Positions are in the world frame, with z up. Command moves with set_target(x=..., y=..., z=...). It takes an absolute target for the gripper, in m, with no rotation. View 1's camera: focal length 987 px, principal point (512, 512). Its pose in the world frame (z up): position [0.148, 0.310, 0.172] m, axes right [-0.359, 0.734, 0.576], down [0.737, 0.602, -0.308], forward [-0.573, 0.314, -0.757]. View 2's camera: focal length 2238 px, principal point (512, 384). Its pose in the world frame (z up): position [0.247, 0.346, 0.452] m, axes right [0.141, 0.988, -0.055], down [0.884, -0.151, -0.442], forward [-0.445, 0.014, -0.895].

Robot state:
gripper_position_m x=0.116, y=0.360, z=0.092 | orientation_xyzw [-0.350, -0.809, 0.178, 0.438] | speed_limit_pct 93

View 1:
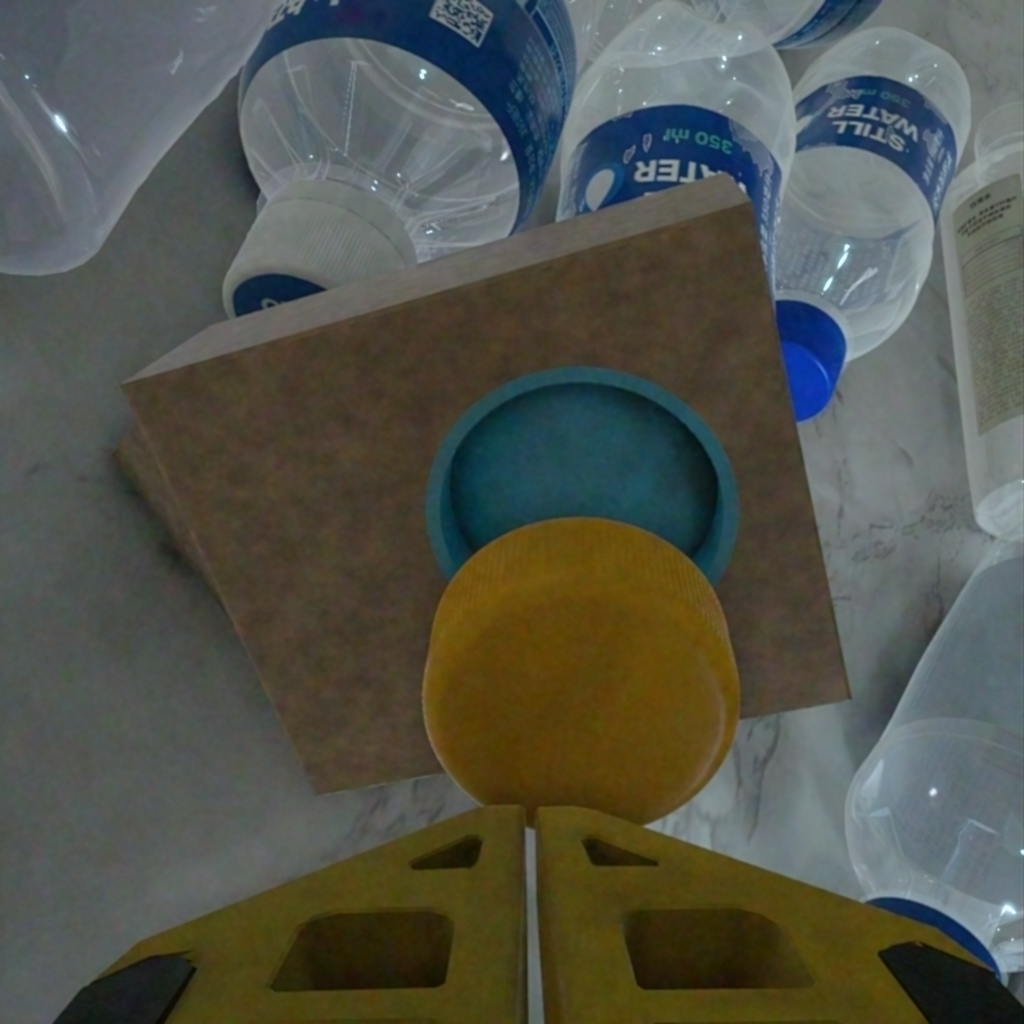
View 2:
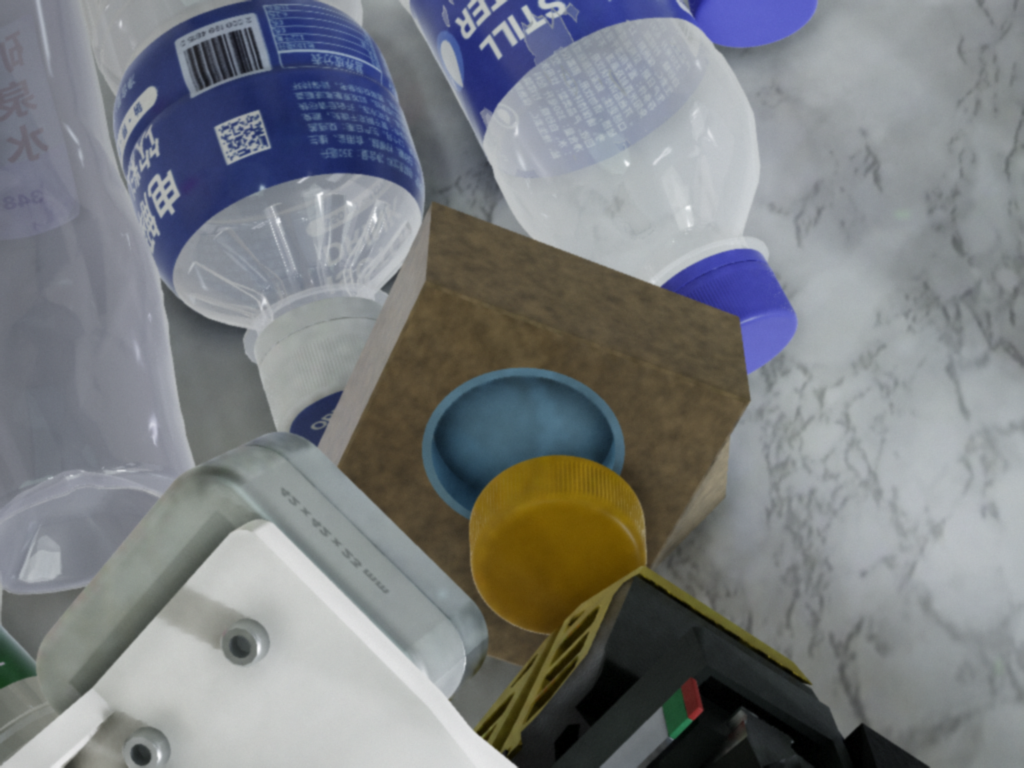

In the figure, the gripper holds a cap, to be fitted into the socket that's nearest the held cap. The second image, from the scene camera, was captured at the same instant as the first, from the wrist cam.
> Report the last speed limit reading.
93%

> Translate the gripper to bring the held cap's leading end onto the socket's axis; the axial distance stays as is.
set_target(x=0.113, y=0.355, z=0.096)
